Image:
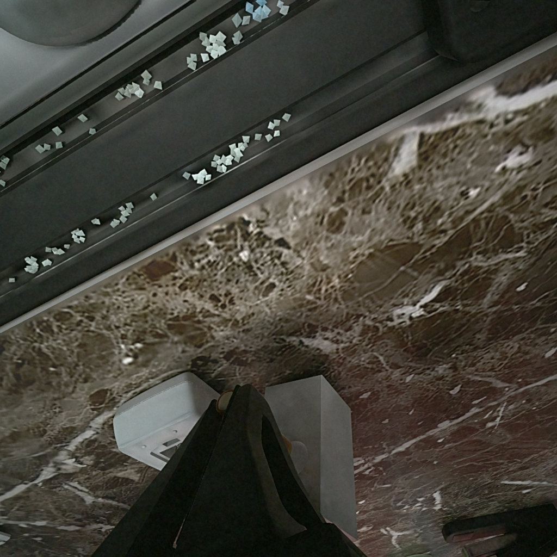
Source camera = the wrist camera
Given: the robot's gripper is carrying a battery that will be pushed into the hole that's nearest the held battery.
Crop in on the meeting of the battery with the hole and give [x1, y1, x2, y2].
[240, 410, 340, 510]
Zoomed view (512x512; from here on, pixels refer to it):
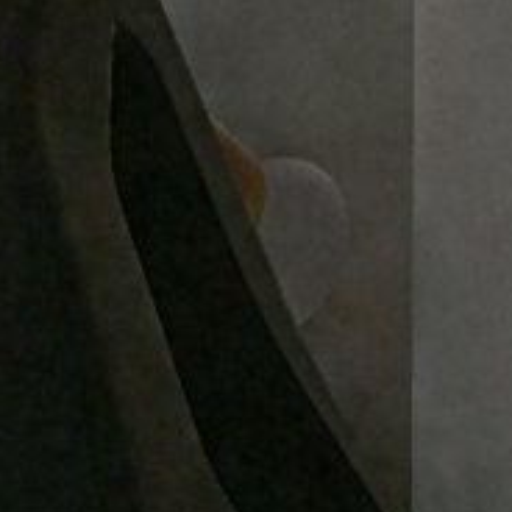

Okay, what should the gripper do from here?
Swing the battery's tail end 2.7° to the near side, pivoting on its leading end. Shift the battery 4 mm to the near side. Then push it straight in.
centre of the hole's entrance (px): (270, 245)
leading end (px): (225, 213)
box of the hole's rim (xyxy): [194, 157, 348, 337]
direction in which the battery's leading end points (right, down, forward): [0.51, 0.69, 0.52]
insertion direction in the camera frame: [0.50, 0.66, 0.57]
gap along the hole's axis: 2 mm
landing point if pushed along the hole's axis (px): (235, 222)
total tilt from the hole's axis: 3.2°
